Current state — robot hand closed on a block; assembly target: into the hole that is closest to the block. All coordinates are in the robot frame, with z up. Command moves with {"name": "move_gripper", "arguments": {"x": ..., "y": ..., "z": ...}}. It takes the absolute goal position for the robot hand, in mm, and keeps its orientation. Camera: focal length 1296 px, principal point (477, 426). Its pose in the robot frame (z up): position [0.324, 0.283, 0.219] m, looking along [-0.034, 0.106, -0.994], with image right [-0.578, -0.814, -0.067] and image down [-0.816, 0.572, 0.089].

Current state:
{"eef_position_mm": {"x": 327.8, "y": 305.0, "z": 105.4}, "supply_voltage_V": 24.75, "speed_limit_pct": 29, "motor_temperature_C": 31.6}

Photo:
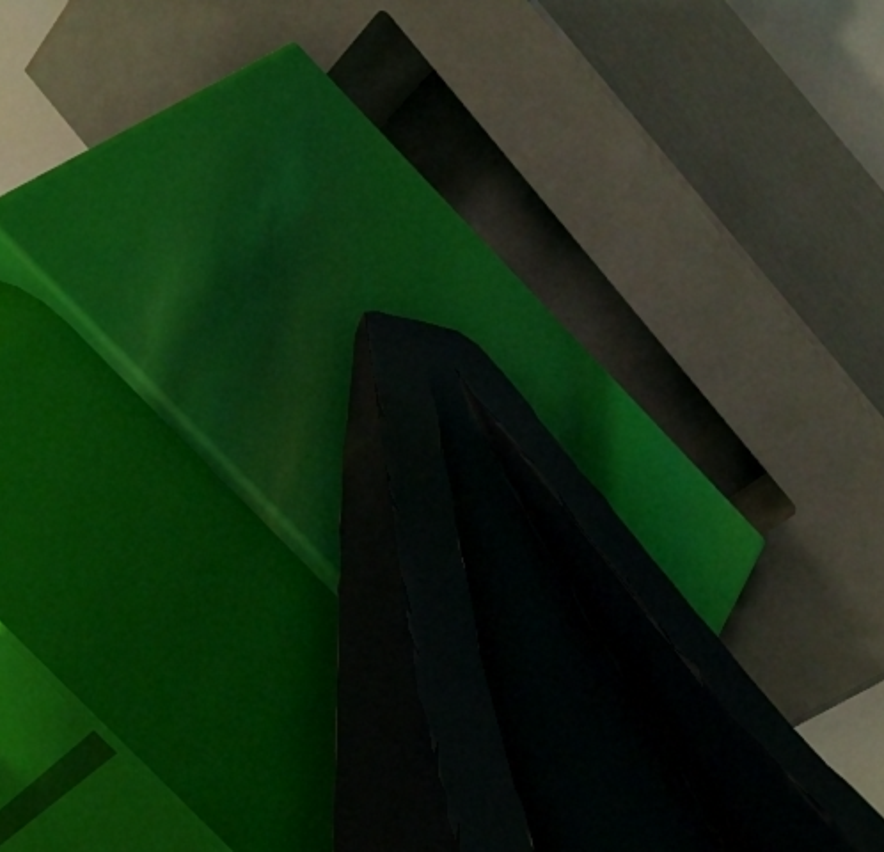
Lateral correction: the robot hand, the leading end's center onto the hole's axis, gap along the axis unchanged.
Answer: {"name": "move_gripper", "arguments": {"x": 327.7, "y": 304.8, "z": 105.5}}
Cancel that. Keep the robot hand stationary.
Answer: {"name": "move_gripper", "arguments": {"x": 327.8, "y": 305.0, "z": 105.4}}
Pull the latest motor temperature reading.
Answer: 31.6 C
